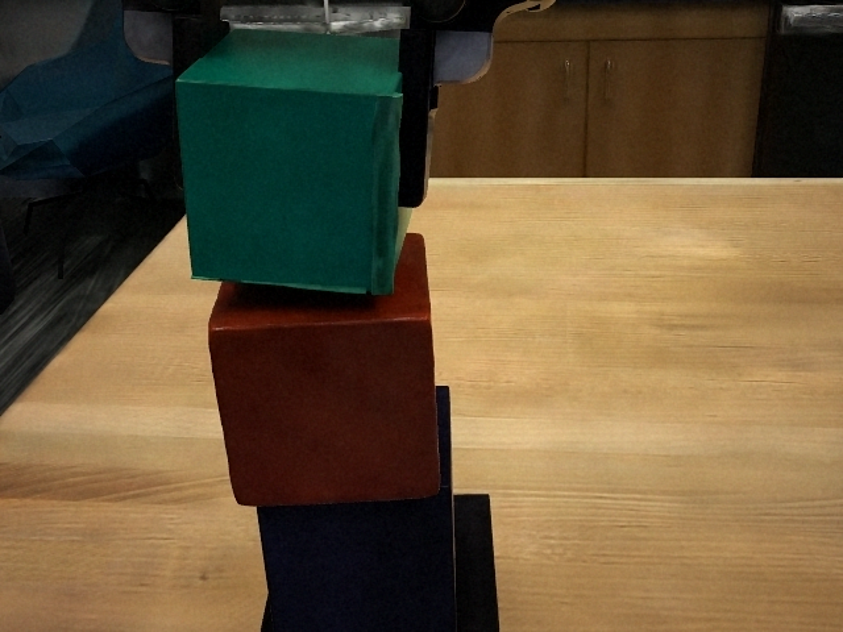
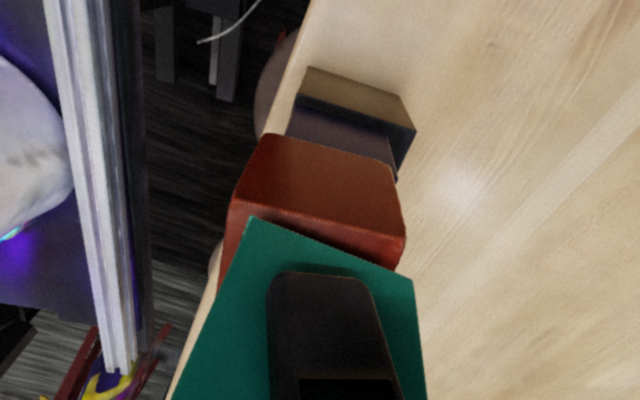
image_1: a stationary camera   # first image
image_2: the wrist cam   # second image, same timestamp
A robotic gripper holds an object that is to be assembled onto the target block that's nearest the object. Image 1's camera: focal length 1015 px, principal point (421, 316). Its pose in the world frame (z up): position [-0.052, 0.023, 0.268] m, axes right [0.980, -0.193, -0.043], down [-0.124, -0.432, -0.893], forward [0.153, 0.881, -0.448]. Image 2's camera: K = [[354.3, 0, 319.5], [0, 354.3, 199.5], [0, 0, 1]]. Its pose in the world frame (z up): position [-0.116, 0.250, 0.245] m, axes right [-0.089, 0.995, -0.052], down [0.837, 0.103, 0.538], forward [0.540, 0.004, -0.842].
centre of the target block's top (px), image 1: (324, 274)
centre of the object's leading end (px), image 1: (310, 245)
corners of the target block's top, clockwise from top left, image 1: (234, 239), (424, 230), (432, 316), (202, 328)
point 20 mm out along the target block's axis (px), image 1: (316, 196)
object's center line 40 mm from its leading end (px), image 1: (306, 80)
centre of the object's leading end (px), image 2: (301, 297)
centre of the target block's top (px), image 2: (301, 283)
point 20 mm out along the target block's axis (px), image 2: (293, 341)
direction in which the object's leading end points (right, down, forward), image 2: [0.13, -0.58, 0.81]
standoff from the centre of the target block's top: 7.6 mm
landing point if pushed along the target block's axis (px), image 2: (304, 278)
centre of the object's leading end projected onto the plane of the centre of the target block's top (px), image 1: (313, 274)
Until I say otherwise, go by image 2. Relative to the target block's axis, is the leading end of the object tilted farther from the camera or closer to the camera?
closer
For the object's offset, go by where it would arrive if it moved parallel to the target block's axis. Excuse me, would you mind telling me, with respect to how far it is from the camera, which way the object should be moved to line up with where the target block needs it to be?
Farther from the camera
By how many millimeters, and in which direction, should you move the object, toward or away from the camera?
2.5 mm away from the camera
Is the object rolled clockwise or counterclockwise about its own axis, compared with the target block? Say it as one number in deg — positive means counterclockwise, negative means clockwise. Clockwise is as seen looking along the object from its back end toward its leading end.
-8
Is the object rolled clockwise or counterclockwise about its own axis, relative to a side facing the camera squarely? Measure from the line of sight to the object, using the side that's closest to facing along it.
clockwise
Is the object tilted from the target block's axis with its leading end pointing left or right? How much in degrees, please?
right, 4°
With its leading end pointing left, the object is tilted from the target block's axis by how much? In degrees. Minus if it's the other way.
-4
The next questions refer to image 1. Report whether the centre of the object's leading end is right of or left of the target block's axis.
left
